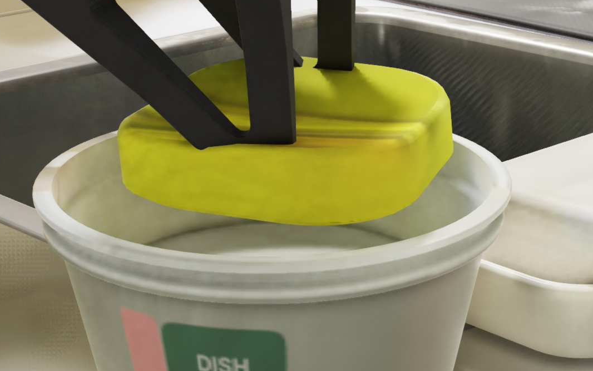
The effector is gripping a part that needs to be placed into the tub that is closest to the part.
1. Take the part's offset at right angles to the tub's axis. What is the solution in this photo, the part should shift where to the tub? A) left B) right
A
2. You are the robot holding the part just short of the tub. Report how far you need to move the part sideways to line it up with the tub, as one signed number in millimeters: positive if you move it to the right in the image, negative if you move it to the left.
-6 mm
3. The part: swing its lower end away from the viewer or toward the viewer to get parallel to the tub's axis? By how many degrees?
toward, 0.6°
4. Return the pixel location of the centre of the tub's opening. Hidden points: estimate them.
[272, 176]
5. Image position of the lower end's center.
[294, 169]
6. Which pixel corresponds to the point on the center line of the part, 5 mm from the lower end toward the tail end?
[294, 152]
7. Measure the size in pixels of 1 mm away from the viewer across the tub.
1.2
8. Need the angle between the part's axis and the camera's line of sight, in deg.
71.4°
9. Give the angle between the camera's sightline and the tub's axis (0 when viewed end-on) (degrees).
71.7°
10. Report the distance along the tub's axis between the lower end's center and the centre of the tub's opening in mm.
2 mm
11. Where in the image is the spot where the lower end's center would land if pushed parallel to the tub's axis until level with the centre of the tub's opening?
[294, 178]
